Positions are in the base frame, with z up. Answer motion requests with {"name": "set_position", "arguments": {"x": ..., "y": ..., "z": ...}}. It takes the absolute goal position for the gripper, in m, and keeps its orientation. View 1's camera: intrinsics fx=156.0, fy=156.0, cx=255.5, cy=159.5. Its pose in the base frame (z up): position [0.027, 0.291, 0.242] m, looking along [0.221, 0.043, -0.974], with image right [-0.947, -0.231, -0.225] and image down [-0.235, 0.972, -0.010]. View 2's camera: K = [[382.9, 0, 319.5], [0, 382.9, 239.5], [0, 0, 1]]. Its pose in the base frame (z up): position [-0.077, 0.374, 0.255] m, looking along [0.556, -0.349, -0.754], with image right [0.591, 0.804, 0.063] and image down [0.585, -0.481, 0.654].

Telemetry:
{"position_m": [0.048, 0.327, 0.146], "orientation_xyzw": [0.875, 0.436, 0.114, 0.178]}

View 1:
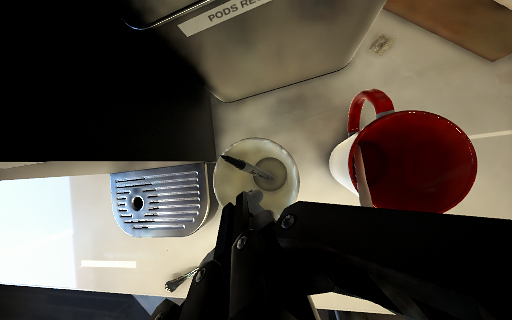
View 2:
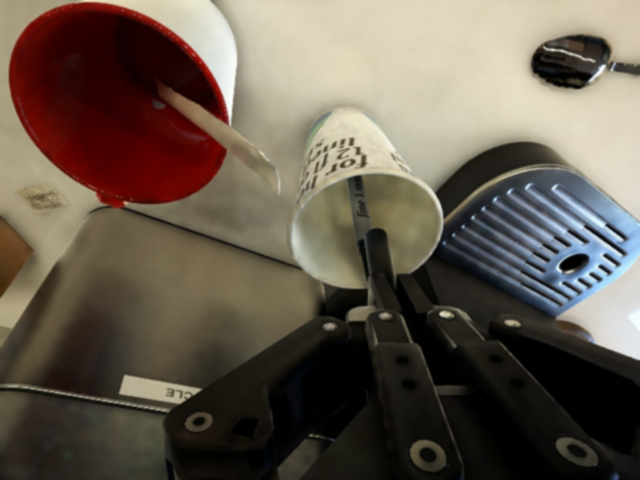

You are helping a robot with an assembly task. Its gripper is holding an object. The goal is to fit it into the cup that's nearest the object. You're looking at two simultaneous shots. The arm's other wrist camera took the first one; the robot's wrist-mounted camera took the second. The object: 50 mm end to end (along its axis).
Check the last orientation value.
[0.875, 0.436, 0.114, 0.178]
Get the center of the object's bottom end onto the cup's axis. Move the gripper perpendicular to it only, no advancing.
{"name": "set_position", "arguments": {"x": 0.057, "y": 0.317, "z": 0.146}}
